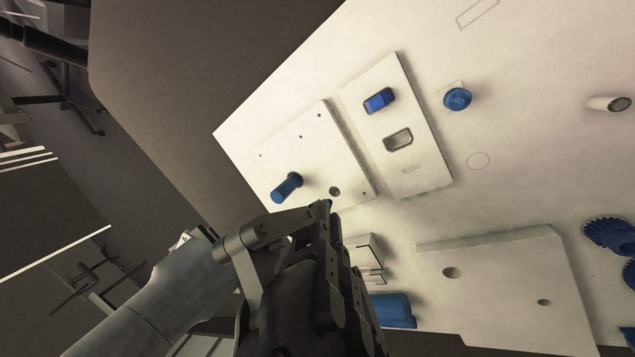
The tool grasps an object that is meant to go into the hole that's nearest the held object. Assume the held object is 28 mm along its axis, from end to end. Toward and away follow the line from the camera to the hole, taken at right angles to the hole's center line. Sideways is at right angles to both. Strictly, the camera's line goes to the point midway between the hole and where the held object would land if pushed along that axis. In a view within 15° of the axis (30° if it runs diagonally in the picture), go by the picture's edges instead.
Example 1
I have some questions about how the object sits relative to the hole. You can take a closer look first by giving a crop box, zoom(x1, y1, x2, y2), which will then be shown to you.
zoom(290, 160, 390, 260)
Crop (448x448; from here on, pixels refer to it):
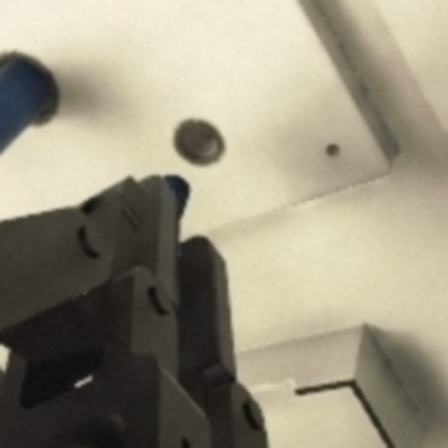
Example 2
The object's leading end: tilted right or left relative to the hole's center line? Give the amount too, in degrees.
Hard to tell from this view: probably between 15° left and 20° right. A closer look or another angle would help.
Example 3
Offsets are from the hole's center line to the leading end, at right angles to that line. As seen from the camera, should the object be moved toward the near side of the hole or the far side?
near
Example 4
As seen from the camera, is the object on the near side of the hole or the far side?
far
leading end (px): [174, 187]
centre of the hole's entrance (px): [198, 143]
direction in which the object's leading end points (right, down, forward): [0.27, -0.47, 0.84]
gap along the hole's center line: 18 mm
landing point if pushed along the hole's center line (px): [197, 148]
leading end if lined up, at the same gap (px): [176, 181]
